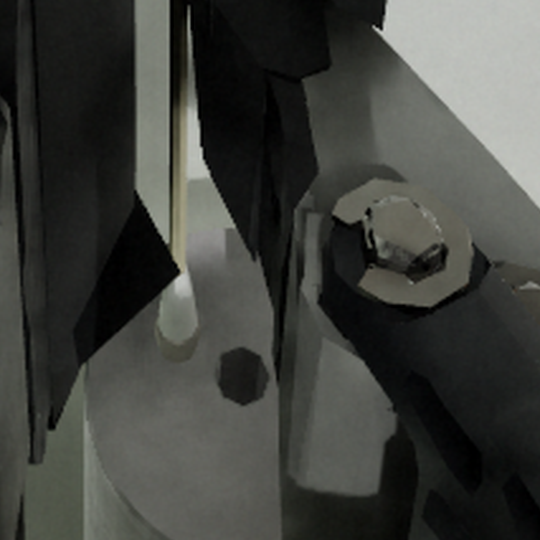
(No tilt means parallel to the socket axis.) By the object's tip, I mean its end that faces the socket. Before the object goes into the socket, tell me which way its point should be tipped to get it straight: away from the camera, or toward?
Away
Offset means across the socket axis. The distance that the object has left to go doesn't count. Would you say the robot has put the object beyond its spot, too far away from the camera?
No
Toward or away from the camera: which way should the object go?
Away from the camera
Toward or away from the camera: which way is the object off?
Toward the camera
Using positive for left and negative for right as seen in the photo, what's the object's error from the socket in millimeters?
+8 mm
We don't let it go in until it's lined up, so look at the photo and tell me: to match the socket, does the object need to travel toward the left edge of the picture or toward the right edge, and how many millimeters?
Toward the right edge, 8 mm
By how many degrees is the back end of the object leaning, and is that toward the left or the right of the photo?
3.6°, toward the left.
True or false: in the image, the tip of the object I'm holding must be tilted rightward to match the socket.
False
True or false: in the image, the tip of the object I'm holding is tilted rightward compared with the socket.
True
